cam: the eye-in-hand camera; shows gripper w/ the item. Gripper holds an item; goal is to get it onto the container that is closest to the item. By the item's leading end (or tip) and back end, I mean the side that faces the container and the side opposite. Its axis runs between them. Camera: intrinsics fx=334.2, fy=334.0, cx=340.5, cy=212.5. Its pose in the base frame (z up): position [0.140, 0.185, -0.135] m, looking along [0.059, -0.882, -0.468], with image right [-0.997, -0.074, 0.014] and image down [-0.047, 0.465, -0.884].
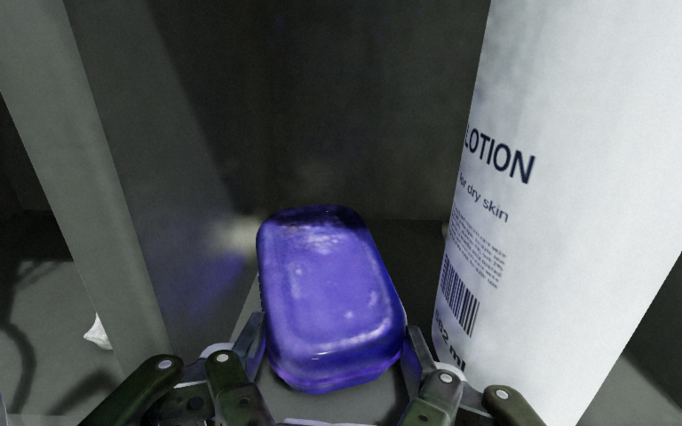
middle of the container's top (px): (323, 296)
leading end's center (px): (324, 276)
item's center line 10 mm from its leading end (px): (325, 265)
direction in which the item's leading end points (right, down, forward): [-0.07, 0.73, 0.68]
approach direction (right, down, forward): [-0.01, 0.88, 0.47]
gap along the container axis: 15.1 mm
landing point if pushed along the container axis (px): (324, 296)
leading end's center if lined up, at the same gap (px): (323, 276)
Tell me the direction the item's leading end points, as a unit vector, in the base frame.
[0.08, -0.25, -0.96]
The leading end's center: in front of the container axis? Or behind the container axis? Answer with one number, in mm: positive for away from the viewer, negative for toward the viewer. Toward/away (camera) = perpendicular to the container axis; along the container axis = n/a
-0.5
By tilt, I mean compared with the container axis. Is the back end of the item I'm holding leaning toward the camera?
Yes.
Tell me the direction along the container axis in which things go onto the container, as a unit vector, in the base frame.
[0.00, 0.00, -1.00]
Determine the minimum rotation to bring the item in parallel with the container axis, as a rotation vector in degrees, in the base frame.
[15, 5, 0]
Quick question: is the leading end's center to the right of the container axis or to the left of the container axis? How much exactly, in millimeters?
0.7 mm right
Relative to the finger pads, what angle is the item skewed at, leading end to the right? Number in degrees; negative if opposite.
0
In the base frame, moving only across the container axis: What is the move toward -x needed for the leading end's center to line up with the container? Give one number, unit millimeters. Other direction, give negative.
-0.7
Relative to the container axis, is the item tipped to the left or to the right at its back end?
right
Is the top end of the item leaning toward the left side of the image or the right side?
Right side
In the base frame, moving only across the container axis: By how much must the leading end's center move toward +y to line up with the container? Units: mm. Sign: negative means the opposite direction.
-0.4
